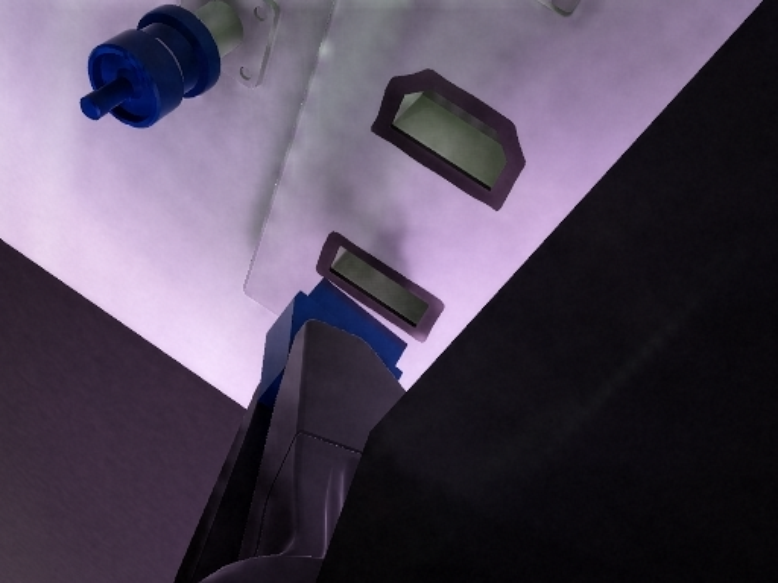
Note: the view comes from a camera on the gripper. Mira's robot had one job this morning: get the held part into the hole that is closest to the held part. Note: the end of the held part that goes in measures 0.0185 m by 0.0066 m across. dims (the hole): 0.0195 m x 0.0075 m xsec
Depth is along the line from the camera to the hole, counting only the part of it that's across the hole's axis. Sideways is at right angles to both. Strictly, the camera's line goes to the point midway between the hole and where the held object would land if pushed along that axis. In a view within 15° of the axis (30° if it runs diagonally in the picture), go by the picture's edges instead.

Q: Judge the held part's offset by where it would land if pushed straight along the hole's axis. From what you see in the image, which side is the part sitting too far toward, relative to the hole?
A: The right

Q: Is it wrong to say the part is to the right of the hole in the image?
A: No

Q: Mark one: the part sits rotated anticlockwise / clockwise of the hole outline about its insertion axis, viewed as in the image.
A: clockwise

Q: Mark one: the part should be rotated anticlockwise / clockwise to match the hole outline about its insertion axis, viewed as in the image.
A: anticlockwise

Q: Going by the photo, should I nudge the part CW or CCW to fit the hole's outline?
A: Nudge it 8.9° CCW.

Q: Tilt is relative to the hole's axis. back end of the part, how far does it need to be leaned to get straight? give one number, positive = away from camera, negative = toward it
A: +16.7°
